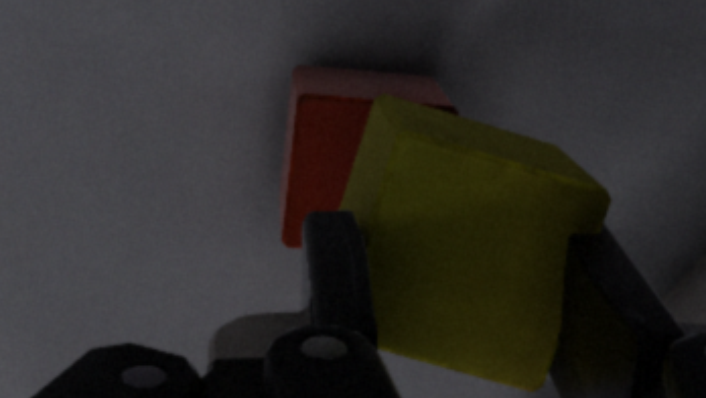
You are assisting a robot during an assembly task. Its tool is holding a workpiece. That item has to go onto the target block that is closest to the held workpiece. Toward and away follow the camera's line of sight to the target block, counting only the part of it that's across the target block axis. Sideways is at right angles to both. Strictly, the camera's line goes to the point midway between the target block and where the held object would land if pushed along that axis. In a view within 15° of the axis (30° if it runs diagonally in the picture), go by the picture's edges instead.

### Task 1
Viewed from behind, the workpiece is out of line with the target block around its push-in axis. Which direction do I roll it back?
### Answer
Counterclockwise

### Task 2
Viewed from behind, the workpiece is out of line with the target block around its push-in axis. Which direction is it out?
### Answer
Clockwise

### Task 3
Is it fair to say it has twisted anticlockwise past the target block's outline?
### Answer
No

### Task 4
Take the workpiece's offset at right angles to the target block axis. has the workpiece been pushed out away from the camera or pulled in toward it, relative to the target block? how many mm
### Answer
pulled in toward the camera, 0.8 mm

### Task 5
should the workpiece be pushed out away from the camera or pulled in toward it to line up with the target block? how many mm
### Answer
pushed out away from the camera, 0.8 mm

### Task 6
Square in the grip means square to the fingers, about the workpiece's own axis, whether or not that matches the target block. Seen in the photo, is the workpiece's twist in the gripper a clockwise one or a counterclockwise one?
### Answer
It's a clockwise twist.

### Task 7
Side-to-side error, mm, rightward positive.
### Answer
8.9 mm
